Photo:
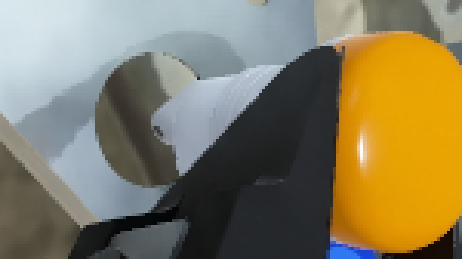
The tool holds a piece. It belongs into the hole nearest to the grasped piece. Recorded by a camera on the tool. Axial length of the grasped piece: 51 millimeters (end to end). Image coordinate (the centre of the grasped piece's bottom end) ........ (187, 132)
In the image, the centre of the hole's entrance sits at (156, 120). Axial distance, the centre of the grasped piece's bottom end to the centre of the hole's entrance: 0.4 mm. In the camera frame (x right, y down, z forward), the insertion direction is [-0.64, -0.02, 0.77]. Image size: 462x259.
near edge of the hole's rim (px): (94, 116)

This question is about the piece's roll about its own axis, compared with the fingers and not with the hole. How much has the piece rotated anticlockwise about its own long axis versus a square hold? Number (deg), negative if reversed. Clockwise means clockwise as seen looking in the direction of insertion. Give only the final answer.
-12
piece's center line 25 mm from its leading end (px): (289, 137)

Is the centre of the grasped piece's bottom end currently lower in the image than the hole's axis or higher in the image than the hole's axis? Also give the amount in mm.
1.8 mm lower

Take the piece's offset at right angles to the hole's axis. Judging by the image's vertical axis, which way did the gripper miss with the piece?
Down
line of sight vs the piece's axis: 35°
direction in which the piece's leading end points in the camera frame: [-0.66, -0.01, 0.75]

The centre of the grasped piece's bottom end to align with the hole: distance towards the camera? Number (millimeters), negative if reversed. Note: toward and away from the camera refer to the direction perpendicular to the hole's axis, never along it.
5.8

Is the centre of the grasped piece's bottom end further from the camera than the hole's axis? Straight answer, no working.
yes
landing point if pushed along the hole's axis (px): (186, 132)
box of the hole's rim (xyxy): [94, 52, 211, 187]
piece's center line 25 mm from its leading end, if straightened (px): (286, 138)
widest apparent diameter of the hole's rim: 136 px
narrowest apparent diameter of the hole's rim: 116 px

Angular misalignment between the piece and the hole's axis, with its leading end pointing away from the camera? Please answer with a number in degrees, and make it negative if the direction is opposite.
-1
